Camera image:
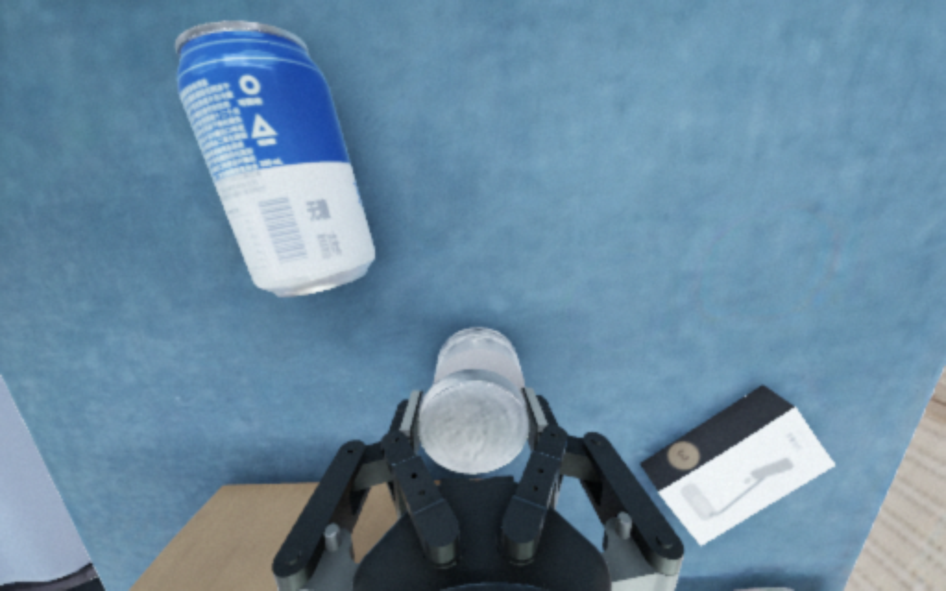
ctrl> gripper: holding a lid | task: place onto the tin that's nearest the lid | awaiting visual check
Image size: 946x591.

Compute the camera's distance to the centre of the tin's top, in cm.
21.8 cm
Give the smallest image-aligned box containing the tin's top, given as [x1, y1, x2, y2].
[433, 349, 525, 429]
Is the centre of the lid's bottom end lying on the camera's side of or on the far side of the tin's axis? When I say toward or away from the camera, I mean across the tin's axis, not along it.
far side
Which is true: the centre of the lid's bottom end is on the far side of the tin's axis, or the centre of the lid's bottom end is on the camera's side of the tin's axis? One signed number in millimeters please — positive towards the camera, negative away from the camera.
-3.7
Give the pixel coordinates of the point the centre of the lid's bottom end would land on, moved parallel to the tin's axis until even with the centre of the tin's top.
(472, 396)
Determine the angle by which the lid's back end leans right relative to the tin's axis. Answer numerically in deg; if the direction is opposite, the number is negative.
1
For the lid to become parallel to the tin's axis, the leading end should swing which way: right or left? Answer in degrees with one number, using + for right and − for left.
1
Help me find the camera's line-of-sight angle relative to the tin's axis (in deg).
33 degrees
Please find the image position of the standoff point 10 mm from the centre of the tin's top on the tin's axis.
(479, 400)
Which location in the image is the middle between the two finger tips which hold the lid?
(472, 402)
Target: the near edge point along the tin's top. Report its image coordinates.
(477, 348)
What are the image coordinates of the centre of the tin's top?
(479, 390)
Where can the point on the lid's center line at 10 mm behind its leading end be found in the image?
(473, 427)
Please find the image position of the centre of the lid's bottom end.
(473, 415)
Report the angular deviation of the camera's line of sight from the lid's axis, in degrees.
37 degrees
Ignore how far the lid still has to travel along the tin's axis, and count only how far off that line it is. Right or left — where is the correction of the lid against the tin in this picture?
Right
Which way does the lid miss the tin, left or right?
left
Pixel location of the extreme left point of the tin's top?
(432, 392)
